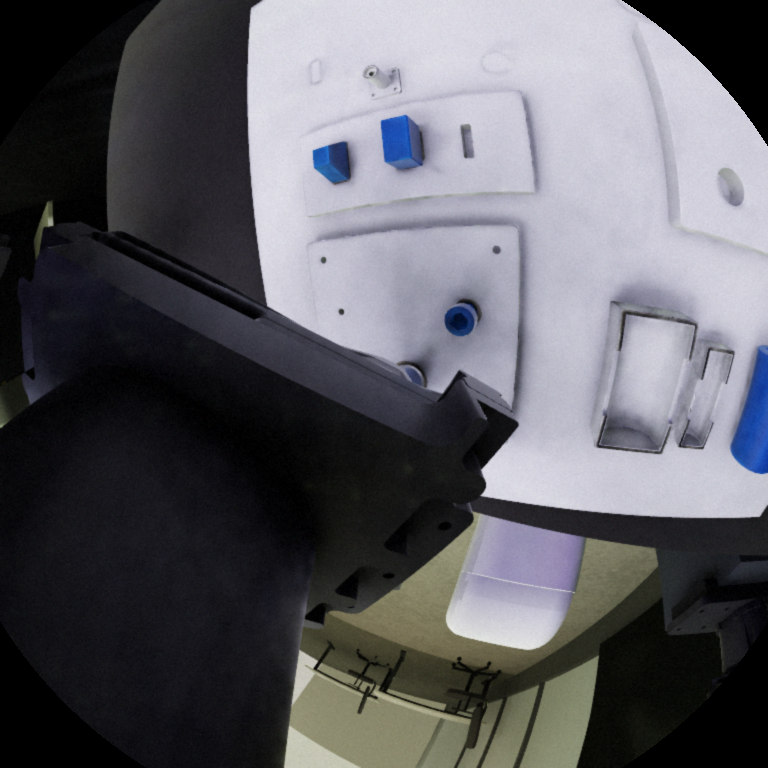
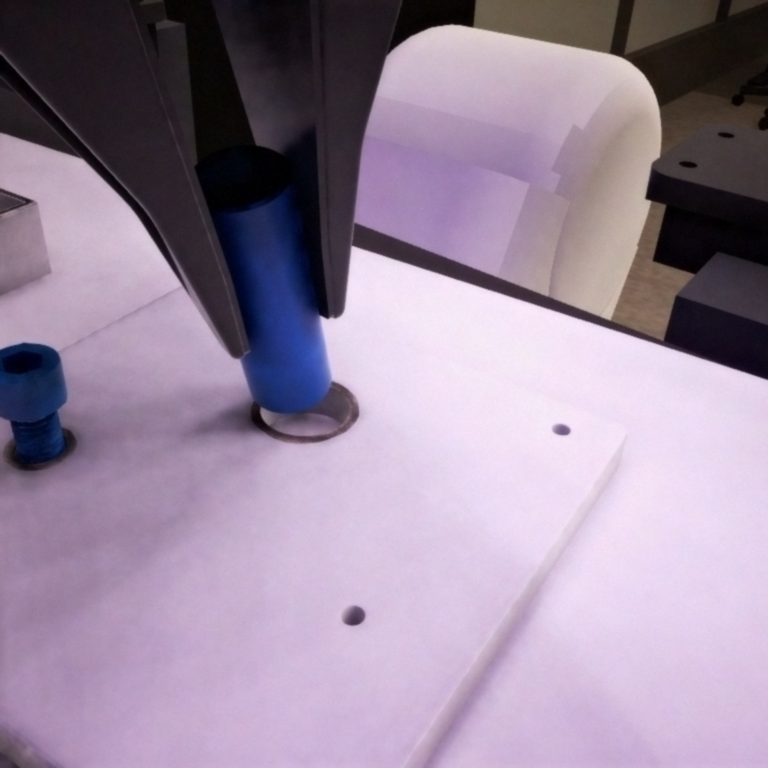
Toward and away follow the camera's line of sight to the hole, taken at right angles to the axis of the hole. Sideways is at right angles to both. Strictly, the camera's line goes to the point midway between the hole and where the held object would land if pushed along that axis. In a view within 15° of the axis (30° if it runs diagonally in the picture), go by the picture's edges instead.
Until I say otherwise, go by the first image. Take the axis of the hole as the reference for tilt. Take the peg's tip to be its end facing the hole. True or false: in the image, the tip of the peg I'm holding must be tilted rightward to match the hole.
False
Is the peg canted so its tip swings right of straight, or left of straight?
Right
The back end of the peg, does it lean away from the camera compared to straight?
No
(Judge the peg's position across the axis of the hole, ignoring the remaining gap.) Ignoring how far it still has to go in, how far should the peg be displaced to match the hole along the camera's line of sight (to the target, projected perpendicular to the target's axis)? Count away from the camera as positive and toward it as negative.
+3 mm
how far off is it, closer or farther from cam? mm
closer, 3 mm
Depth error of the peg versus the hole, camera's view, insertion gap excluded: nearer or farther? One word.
nearer
